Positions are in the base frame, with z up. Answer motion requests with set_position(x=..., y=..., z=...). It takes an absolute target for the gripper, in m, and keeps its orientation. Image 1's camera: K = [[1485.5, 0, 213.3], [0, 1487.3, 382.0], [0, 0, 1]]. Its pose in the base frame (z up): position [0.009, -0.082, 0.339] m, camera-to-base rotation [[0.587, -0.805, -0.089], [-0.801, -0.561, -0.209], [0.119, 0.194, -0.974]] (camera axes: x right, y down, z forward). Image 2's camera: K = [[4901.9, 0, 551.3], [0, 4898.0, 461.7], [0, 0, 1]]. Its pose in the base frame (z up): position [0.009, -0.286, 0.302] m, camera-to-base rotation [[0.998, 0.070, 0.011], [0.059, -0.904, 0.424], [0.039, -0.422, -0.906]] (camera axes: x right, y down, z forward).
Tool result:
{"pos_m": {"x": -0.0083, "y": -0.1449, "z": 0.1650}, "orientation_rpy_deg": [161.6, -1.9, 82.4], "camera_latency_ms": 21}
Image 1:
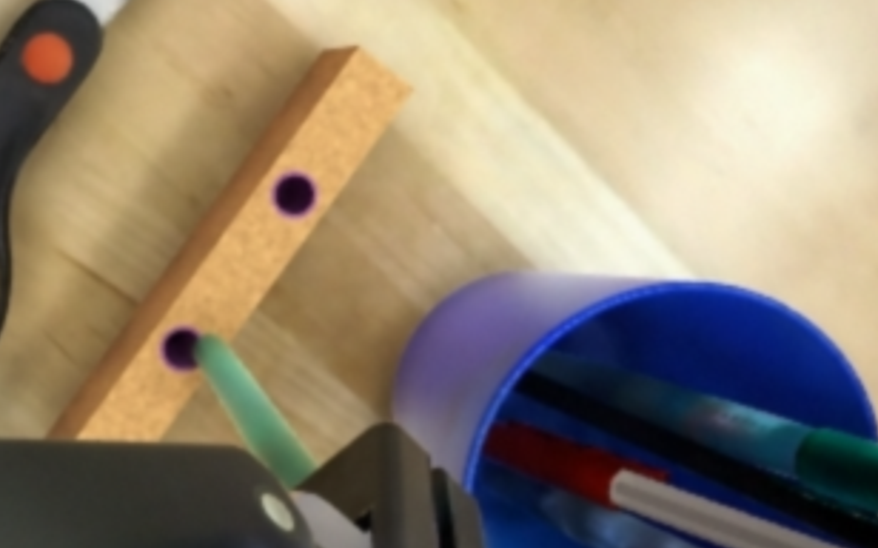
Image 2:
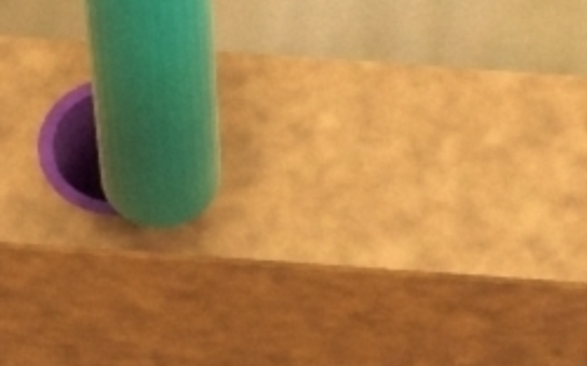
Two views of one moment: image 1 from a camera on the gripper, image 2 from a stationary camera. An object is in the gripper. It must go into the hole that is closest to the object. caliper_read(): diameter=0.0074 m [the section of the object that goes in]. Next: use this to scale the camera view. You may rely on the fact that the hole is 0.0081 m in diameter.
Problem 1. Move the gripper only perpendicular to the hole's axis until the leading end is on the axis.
set_position(x=-0.0116, y=-0.1408, z=0.1650)

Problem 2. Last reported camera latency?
21 ms
